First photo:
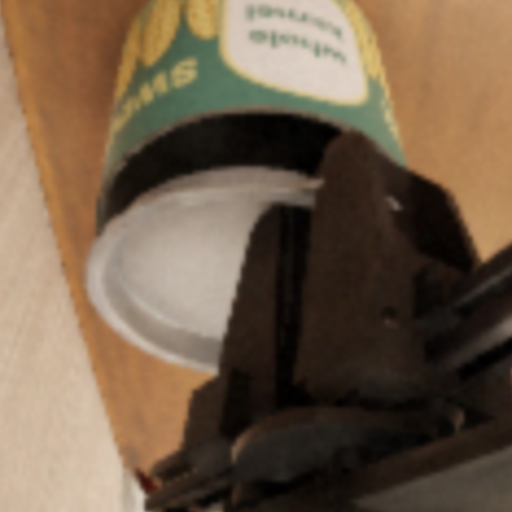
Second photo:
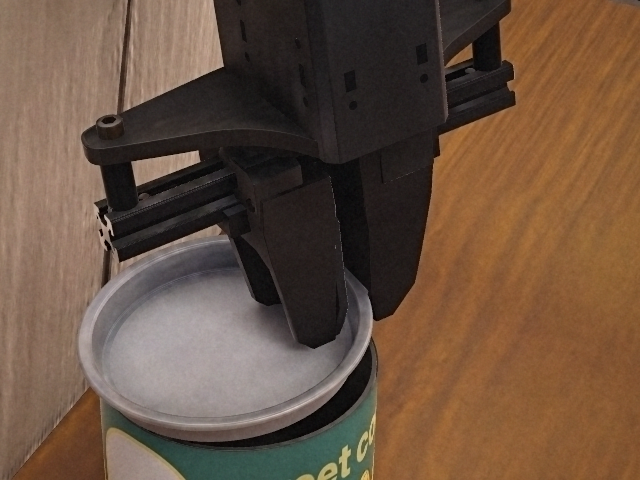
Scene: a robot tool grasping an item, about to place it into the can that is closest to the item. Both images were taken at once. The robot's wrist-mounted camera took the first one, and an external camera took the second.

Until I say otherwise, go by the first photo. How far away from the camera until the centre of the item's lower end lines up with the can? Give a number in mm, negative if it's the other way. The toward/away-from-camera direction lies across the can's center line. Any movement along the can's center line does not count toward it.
-4.6
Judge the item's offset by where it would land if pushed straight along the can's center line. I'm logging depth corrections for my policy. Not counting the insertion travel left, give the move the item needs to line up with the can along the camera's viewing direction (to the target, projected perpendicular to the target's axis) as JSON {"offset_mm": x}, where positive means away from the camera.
{"offset_mm": -4.6}
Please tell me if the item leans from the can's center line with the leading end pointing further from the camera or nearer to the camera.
nearer
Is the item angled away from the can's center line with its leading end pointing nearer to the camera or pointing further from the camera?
nearer
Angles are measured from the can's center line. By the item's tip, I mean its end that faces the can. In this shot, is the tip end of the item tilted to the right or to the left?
It's tilted to the right.
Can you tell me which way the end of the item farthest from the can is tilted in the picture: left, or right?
Left
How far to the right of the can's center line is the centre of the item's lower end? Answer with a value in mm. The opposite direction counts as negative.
-0.3
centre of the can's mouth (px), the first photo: [256, 229]
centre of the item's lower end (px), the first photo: [256, 265]
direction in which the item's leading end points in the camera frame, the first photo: [0.04, -0.66, 0.75]
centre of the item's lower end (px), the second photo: [228, 352]
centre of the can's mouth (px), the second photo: [238, 359]
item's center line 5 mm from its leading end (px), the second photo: [225, 335]
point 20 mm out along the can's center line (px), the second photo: [237, 291]
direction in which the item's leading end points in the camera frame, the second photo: [0.08, 0.79, 0.61]
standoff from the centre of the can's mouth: 5.6 mm
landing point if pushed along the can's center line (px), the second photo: [228, 371]
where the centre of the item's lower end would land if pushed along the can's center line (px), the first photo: [255, 244]
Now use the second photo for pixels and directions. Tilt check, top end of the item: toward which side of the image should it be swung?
Right
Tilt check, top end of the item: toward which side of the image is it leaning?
Left
